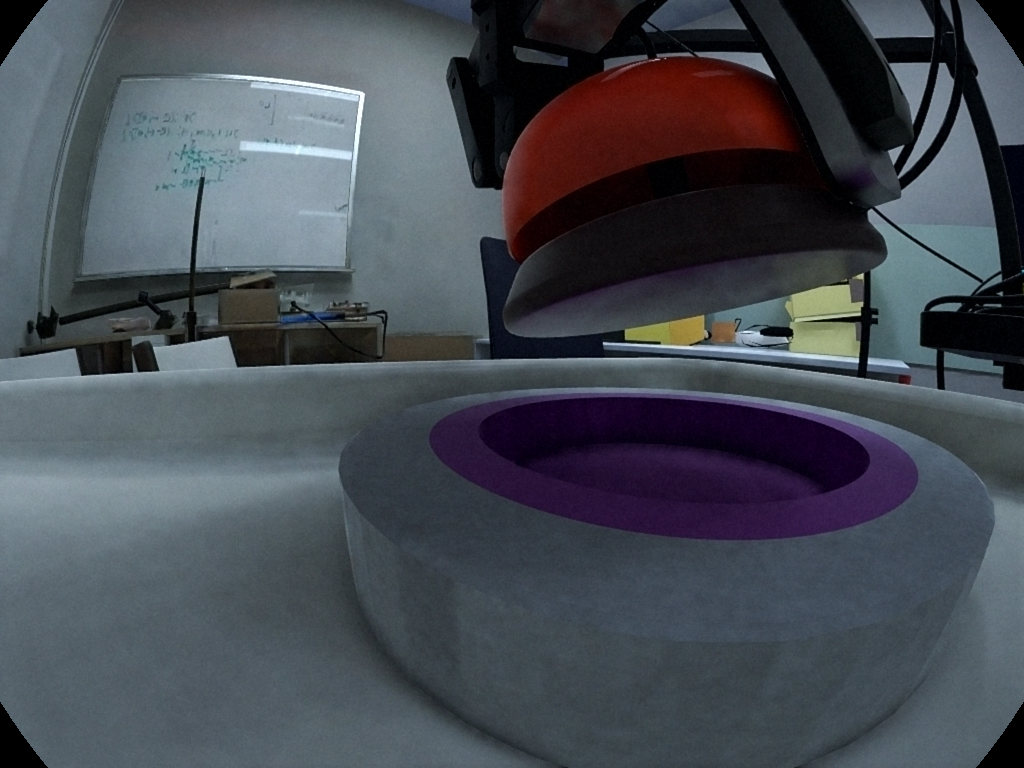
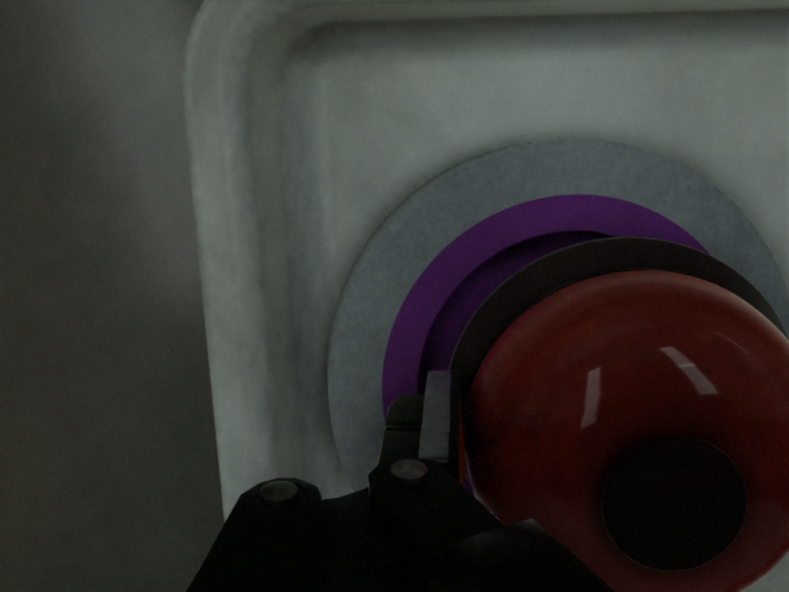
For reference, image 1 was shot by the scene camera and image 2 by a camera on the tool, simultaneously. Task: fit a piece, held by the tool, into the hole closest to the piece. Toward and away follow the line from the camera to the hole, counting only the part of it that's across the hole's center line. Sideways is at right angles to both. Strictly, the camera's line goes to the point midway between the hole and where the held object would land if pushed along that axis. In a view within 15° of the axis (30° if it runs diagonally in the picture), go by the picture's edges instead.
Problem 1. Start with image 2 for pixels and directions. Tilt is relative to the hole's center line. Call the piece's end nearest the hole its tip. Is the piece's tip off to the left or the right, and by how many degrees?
The right, 9°
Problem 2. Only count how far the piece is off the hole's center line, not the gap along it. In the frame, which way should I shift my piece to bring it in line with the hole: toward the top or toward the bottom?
bottom
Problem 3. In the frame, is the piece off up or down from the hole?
up
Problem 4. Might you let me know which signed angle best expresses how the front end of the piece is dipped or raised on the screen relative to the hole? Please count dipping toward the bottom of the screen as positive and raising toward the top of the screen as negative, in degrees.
-7°
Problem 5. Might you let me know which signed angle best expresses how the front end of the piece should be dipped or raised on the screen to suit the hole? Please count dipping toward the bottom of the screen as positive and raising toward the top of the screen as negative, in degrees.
+7°
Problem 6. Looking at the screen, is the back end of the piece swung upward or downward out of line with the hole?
downward
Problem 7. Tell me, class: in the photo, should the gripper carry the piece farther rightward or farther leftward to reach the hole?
It should carry it farther leftward.
